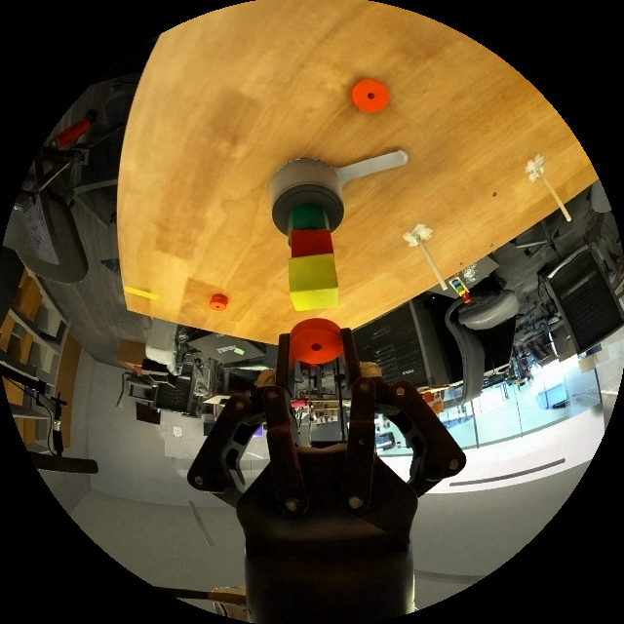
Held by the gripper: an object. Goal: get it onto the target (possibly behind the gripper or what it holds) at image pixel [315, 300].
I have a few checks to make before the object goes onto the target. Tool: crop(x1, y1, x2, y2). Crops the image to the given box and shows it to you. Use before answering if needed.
crop(260, 280, 360, 380)
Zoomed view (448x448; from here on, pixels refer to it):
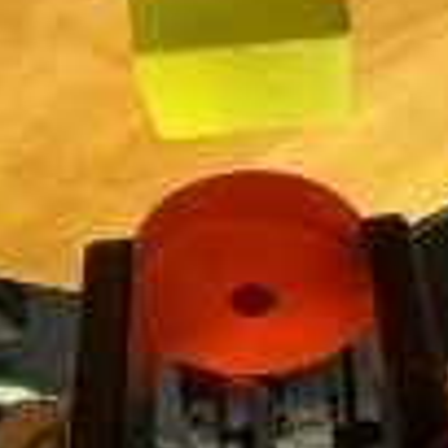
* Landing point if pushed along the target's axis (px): (238, 101)

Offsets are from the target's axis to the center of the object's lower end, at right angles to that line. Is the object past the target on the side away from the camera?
Yes

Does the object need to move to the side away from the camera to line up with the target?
No
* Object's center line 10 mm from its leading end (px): (253, 303)

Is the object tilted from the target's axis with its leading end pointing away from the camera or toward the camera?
Away

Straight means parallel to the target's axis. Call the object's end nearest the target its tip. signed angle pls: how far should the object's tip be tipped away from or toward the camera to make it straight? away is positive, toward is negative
-21.1°
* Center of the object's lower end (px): (251, 253)

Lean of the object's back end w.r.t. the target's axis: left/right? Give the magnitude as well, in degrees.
1.0° left
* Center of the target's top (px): (248, 93)
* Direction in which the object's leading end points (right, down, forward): [-0.03, -0.65, 0.76]
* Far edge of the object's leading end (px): (257, 326)
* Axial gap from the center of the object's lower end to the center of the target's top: 27.3 mm
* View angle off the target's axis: 58.7°
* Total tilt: 21.1°
